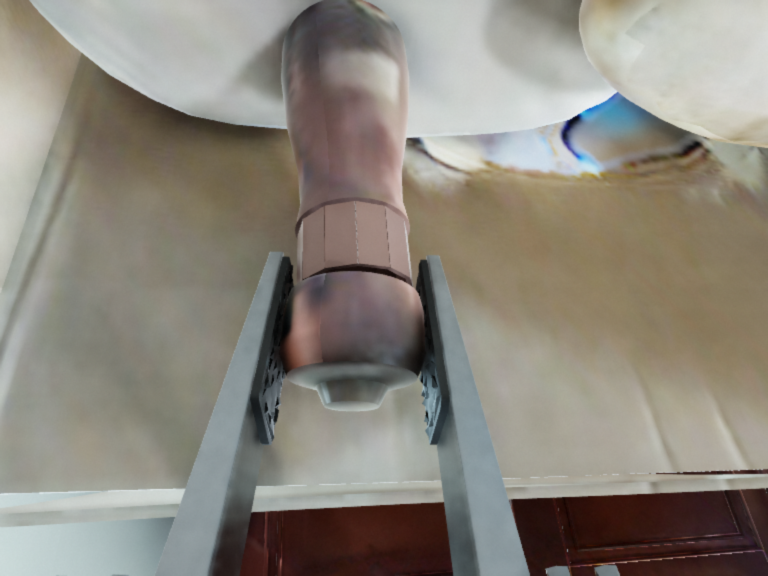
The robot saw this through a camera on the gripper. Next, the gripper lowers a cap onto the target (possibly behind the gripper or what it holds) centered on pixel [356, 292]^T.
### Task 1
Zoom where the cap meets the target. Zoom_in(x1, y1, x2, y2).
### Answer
zoom_in(240, 200, 490, 450)
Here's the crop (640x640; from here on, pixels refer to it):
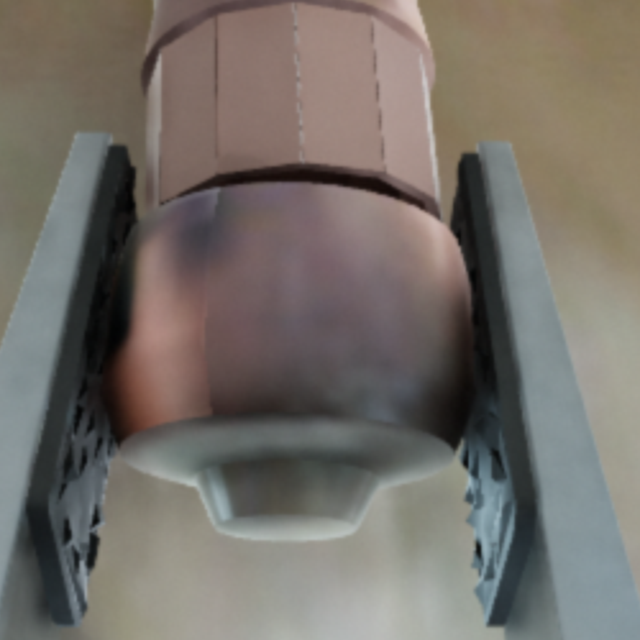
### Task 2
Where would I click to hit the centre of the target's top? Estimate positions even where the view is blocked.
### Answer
(297, 235)
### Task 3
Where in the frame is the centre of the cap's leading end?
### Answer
(294, 259)
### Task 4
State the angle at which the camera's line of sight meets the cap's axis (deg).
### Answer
66°
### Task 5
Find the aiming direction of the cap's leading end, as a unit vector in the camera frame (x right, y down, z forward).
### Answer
[0.00, -0.90, 0.43]
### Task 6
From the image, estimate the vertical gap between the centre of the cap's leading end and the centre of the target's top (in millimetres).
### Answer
2.9 mm
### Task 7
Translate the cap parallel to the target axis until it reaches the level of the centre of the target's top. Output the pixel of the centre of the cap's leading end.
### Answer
(293, 237)
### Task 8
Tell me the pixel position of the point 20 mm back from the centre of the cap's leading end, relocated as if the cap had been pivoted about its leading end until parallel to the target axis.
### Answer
(302, 429)
